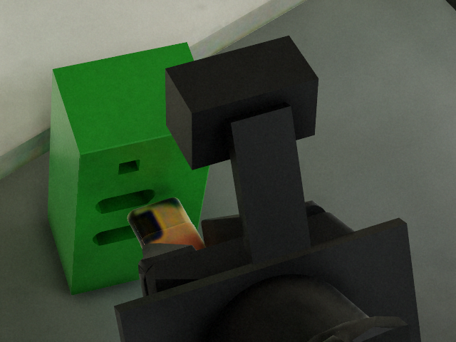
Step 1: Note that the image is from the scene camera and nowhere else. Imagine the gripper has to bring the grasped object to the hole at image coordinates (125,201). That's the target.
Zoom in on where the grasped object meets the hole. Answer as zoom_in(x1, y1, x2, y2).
zoom_in(50, 120, 220, 290)
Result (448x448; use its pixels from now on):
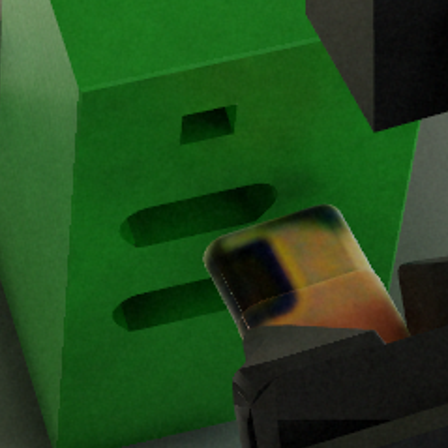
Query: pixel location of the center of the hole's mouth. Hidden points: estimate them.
(198, 215)
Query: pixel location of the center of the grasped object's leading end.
(270, 236)
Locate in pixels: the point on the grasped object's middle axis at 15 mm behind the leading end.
(309, 308)
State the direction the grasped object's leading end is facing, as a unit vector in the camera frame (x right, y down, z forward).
[-0.41, -0.70, 0.59]
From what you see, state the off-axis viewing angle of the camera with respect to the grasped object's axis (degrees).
54 deg
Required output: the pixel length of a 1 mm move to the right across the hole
6.7
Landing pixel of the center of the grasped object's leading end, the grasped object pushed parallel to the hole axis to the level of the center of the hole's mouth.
(256, 196)
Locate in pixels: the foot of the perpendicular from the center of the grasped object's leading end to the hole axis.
(211, 256)
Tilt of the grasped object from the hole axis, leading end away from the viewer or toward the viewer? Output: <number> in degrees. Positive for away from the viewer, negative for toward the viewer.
+9
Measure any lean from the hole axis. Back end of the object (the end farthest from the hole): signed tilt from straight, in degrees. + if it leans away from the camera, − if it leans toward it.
-9°
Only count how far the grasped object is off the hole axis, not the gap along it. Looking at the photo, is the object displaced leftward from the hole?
No
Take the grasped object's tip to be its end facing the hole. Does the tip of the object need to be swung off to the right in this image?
Yes.
